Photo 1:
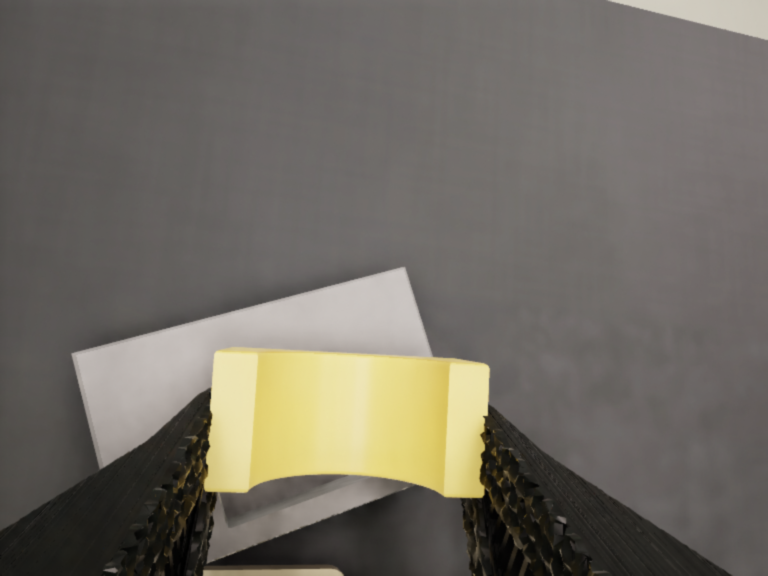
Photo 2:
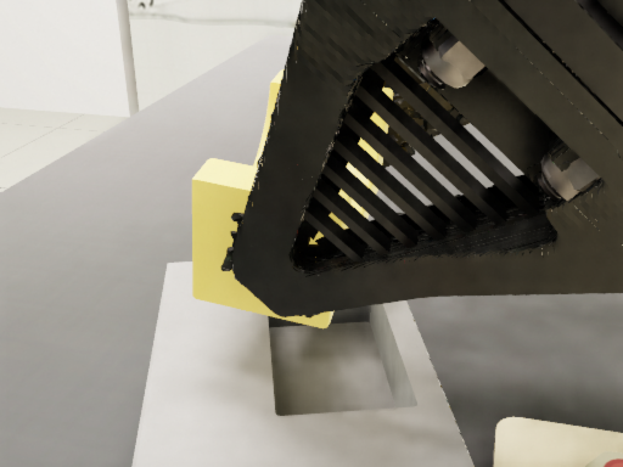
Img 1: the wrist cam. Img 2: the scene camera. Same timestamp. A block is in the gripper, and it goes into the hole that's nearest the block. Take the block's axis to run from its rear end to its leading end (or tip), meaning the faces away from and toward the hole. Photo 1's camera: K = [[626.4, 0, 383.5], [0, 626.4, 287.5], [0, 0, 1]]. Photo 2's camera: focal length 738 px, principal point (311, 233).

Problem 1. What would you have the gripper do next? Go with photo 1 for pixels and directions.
Swing the block's rear end 7 deg right and 7 deg up in the image, pivoting on its leading end. Turn it 19 deg counterclockwise, as seen from its rear end. Shift the block 3 mm left and 9 mm down in the image. Then push it straight in.
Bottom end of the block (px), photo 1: (342, 409)
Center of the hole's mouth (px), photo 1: (316, 440)
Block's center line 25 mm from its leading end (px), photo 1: (350, 424)
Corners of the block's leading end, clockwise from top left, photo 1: (229, 346), (457, 358), (452, 470), (220, 464)
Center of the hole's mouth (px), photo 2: (330, 331)
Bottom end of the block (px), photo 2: (296, 236)
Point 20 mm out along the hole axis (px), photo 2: (330, 257)
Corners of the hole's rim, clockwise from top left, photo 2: (264, 276), (371, 270), (418, 406), (275, 416)
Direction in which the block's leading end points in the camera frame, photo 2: [-0.08, 0.83, 0.56]
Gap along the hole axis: 23 mm
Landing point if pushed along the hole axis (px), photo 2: (298, 321)
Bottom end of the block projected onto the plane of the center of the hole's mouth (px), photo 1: (327, 409)
